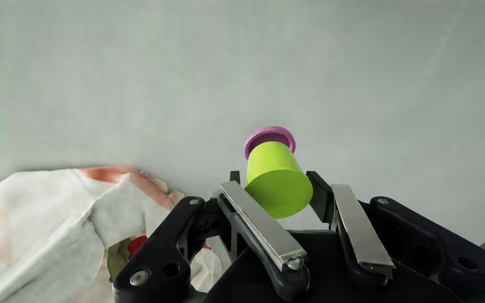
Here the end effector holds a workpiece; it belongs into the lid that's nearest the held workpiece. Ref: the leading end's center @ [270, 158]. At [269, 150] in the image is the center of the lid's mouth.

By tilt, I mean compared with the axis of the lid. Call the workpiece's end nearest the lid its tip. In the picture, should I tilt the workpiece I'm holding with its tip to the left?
No
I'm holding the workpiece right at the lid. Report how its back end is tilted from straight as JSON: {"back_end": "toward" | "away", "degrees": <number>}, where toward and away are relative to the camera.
{"back_end": "toward", "degrees": 6}
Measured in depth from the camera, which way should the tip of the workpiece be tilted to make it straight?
Toward the camera
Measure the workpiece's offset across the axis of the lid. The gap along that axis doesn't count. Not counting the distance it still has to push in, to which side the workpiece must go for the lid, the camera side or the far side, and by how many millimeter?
To the far side, 9 mm.
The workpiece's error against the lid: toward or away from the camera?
Toward
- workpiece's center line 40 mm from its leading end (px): [279, 189]
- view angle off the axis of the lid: 38°
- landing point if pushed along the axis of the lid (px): [267, 142]
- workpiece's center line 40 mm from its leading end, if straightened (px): [277, 194]
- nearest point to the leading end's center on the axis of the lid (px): [272, 166]
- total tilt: 7°
